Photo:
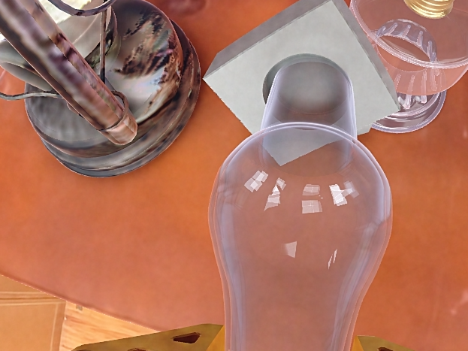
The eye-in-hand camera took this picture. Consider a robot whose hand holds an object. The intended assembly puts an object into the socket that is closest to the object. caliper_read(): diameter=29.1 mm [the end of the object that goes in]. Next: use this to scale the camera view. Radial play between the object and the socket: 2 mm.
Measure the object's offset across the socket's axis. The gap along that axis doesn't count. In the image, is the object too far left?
No
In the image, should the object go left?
Yes
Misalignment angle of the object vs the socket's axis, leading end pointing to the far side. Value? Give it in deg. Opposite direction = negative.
-14.2
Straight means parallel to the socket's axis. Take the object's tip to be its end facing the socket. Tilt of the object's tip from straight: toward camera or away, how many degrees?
Toward, 14.2°
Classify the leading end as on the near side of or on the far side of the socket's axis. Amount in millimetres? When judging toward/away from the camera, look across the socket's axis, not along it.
near side, 7 mm
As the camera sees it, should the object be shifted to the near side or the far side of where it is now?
the far side
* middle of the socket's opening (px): [306, 94]
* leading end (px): [312, 88]
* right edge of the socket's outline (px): [351, 98]
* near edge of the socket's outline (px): [310, 53]
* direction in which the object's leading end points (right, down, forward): [0.09, -0.85, 0.52]
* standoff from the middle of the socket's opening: 7 mm
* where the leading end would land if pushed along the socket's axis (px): [313, 78]
